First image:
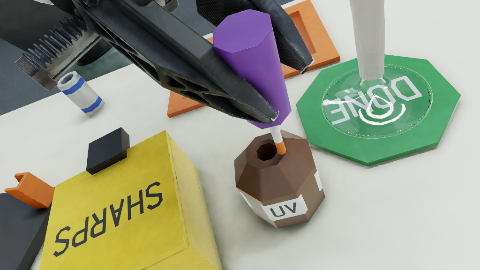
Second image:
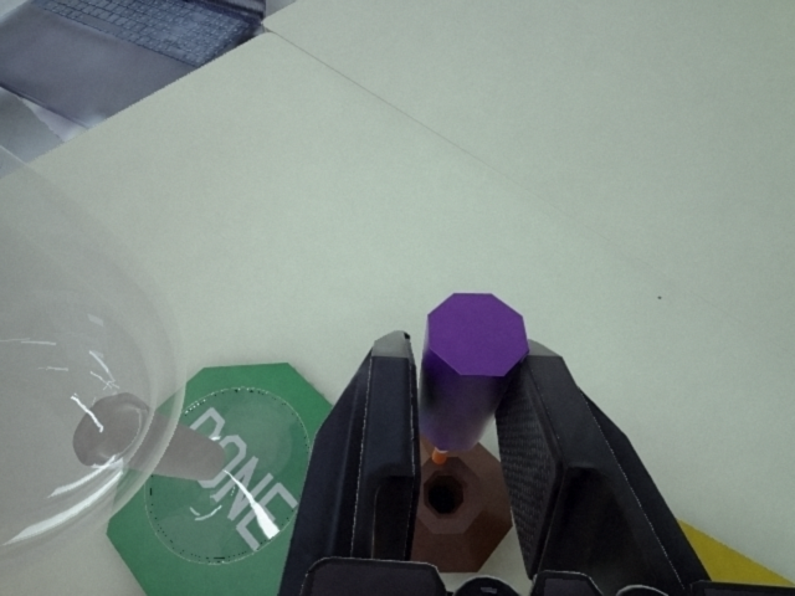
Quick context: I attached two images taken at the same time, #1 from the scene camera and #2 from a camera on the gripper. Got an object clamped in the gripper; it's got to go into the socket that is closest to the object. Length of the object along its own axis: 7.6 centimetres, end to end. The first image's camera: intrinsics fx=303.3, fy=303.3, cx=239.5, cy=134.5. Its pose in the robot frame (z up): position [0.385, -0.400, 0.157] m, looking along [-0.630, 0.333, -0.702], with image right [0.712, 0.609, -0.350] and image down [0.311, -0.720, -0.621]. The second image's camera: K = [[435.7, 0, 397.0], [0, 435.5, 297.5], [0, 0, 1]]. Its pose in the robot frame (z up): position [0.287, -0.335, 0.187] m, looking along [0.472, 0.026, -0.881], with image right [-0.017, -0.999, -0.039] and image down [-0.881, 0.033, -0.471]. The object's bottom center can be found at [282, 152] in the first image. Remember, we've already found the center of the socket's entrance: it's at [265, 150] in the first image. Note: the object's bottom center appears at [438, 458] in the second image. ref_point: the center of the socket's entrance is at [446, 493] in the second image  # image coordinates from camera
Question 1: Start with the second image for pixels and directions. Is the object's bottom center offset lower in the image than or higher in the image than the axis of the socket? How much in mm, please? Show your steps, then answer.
Bottom at [438, 458], socket at [446, 493]
Gap along the axis ≈ 2.1 mm
Pushed straight in, it lands at [438, 459]
Its miss has a component of 34.2 px toward the top of the picture
Scale that way ≈ 3.36 px/mm
Offset = 34.2 / 3.36 = 10.2 mm
So: higher, 10.2 mm
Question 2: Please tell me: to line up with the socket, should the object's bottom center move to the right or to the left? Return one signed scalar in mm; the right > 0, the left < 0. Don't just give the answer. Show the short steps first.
Bottom at [438, 458], socket at [446, 493]
Gap along the axis ≈ 2.1 mm
Pushed straight in, it lands at [438, 459]
Its miss has a component of 6.1 px to the left
Scale that way ≈ 3.13 px/mm
Offset = 6.1 / 3.13 = 1.9 mm
So: 1.9
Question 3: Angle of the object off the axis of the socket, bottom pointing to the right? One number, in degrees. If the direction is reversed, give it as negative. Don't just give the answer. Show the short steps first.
Bottom at [438, 458]
50 mm back along its center line: [458, 392]
If it were straight, that would be at [448, 425]
The difference has a component of 12.5 px to the right
At about 4.46 px/mm, that's 12.5 / 4.46 = 2.8 mm
Its rear end leans asin(2.8 / 50) = 3° that way, so its bottom points to the left
So: -3
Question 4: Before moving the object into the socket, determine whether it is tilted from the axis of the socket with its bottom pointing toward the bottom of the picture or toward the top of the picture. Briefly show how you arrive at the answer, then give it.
Bottom at [438, 458]
50 mm back along its center line: [458, 392]
If it were straight, that would be at [448, 425]
The difference has a component of 34.0 px toward the top of the picture
At about 4.45 px/mm, that's 34.0 / 4.45 = 7.6 mm
Its rear end leans asin(7.6 / 50) = 9° that way, so its bottom points toward the bottom of the picture
So: down
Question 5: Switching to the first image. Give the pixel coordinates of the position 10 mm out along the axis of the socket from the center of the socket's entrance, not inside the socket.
[259, 138]
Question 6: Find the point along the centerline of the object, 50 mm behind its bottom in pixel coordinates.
[260, 86]
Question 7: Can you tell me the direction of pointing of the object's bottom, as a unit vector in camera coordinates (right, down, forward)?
[0.27, 0.52, 0.81]
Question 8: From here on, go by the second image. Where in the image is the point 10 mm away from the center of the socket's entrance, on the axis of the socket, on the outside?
[448, 491]
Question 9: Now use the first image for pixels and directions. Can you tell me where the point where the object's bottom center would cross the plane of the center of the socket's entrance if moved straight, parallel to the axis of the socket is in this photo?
[283, 154]
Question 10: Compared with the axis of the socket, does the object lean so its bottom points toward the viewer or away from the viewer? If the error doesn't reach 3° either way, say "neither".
away
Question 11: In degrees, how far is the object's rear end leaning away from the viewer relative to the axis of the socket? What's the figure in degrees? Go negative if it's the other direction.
-9
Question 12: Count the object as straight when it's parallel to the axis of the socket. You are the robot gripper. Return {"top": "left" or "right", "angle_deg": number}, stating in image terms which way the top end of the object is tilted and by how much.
{"top": "right", "angle_deg": 2}
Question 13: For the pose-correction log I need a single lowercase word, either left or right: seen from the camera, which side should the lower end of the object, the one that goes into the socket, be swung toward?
right
